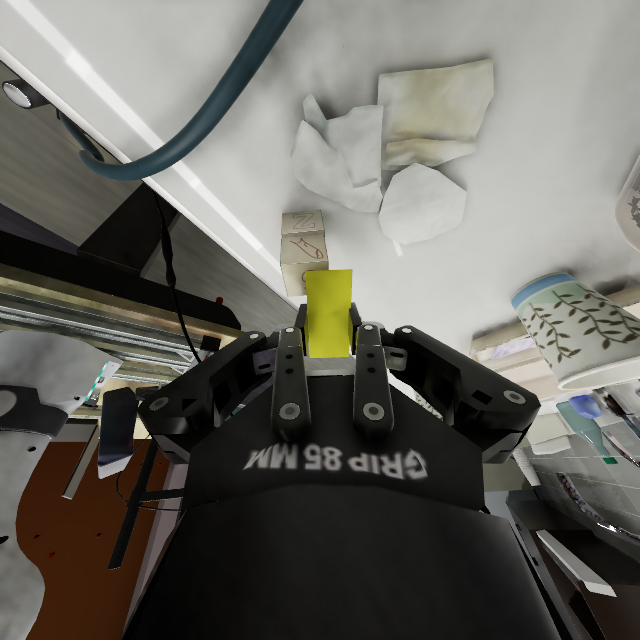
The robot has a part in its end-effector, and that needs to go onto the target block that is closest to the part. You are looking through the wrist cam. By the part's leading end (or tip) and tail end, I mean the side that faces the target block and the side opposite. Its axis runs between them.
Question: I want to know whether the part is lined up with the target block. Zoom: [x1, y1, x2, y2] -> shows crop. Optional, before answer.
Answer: [260, 260, 390, 390]
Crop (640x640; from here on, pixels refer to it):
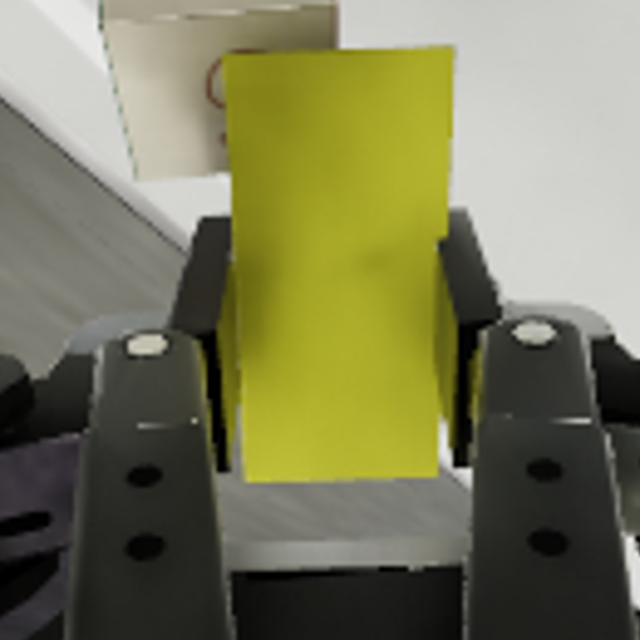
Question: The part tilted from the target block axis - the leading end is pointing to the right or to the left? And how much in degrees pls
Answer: 4° right
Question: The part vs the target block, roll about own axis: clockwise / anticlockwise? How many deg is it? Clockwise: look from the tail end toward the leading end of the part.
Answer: 1° clockwise
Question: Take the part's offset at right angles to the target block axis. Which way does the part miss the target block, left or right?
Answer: right
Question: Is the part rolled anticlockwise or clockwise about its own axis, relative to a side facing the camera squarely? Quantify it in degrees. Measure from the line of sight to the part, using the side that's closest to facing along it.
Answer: 3° clockwise
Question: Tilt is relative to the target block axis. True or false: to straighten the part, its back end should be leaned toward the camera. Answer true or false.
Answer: false
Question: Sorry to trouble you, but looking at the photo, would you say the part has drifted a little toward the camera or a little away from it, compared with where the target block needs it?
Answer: away
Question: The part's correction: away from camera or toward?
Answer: Toward the camera.
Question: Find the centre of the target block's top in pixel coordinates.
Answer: (229,101)
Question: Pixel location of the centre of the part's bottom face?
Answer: (337,221)
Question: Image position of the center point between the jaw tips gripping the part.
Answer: (339,272)
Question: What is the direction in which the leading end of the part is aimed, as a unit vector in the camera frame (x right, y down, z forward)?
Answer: [-0.01, -0.74, 0.68]
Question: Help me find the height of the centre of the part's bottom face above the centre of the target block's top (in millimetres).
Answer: 6.9
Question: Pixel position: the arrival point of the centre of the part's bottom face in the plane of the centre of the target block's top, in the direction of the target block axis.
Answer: (332,187)
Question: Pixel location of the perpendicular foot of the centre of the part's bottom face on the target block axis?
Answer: (231,136)
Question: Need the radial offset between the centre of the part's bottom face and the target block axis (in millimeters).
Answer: 24.1
